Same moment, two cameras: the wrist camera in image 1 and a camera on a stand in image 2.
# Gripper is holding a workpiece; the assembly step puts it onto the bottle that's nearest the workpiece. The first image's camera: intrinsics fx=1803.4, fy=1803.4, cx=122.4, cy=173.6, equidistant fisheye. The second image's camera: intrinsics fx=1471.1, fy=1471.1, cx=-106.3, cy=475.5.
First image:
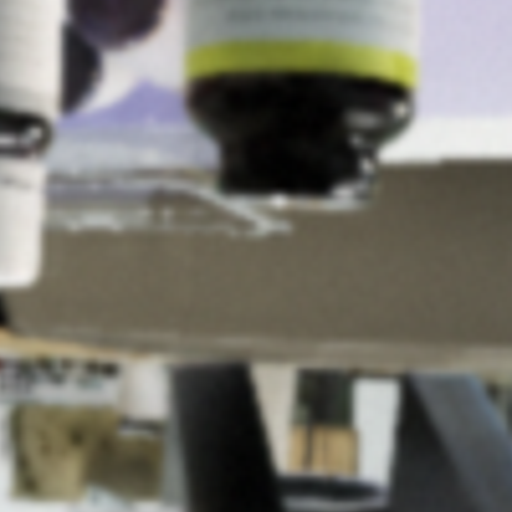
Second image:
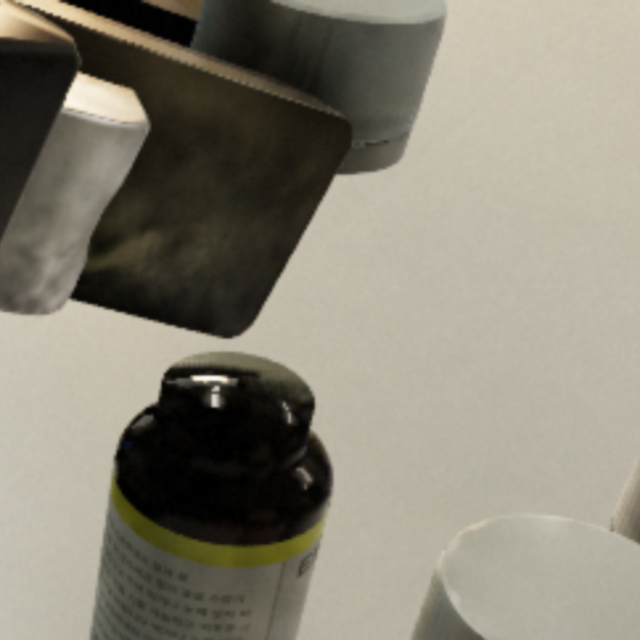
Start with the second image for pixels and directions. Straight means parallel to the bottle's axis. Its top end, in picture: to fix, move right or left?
left

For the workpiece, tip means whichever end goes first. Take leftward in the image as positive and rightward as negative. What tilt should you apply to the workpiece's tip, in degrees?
-4.9°

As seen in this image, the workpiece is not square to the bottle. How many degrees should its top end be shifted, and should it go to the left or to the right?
4.9 degrees, to the left

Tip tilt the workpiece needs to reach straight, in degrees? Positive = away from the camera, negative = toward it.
+4.1°

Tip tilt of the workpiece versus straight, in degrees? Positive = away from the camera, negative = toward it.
-4.1°

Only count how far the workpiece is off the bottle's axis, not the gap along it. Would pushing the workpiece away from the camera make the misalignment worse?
Yes
